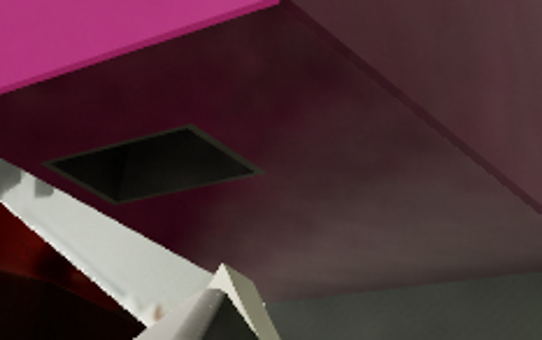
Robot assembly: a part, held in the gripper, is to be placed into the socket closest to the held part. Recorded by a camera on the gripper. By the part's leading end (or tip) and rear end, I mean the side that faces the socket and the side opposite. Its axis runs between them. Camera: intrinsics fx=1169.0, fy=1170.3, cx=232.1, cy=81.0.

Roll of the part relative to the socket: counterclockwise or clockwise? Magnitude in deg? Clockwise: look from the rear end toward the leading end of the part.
clockwise, 17.2 deg

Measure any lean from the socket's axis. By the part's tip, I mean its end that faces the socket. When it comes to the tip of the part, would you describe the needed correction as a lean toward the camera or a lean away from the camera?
Away

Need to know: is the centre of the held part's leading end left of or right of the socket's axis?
right

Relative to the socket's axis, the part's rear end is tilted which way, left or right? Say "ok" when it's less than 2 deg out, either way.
right

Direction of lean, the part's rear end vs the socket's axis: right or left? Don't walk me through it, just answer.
right

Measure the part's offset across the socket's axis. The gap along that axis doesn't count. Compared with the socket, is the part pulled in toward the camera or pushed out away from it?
Pulled in

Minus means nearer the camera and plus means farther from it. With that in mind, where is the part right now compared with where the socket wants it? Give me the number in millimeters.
-5.6 mm

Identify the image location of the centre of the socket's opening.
(149, 167)

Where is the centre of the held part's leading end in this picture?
(238, 272)

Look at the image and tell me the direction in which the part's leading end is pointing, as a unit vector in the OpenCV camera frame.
[0.12, -0.92, 0.38]

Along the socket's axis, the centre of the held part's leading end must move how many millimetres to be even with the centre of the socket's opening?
13.7 mm

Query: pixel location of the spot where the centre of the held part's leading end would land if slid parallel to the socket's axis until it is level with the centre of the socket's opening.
(256, 170)

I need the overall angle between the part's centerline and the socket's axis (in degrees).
6.9 deg
